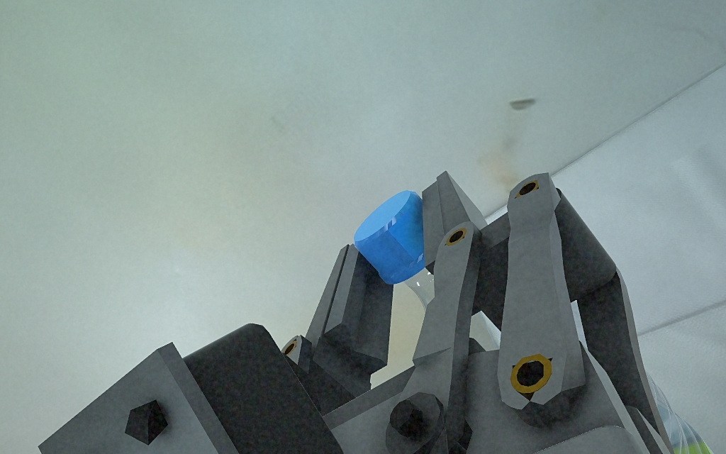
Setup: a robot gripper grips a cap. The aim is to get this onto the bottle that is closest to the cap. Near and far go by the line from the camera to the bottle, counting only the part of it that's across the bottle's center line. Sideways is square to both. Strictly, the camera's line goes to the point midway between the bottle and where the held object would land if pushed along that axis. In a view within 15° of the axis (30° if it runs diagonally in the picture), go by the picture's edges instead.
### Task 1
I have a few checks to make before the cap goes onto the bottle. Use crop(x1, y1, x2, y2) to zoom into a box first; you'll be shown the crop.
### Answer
crop(380, 200, 510, 330)
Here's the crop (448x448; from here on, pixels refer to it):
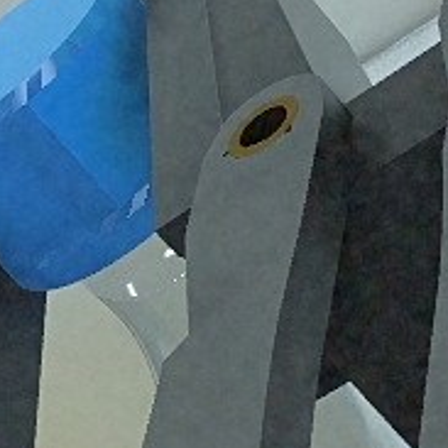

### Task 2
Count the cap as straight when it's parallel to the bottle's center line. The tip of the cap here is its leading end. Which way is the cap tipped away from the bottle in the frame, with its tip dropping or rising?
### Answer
dropping

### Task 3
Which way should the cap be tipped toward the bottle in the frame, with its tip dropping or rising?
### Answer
rising

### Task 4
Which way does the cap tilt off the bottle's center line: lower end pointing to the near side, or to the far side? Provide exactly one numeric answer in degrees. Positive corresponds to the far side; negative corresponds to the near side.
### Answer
-8

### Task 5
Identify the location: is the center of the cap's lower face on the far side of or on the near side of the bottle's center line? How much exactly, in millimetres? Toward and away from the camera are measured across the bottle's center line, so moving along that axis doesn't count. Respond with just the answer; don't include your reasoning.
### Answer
Near side, 5 mm

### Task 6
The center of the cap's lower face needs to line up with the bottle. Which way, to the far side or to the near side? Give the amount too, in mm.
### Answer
Far side, 5 mm

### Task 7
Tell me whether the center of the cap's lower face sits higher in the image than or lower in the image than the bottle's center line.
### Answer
Lower

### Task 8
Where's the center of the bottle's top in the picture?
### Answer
(162, 208)

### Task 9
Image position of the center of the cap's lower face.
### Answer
(122, 185)

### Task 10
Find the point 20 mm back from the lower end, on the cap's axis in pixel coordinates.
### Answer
(9, 58)

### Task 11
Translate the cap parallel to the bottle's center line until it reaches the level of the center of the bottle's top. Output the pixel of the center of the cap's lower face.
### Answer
(169, 231)

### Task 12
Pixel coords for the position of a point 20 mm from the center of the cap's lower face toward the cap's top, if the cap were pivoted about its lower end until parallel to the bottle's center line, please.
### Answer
(7, 71)
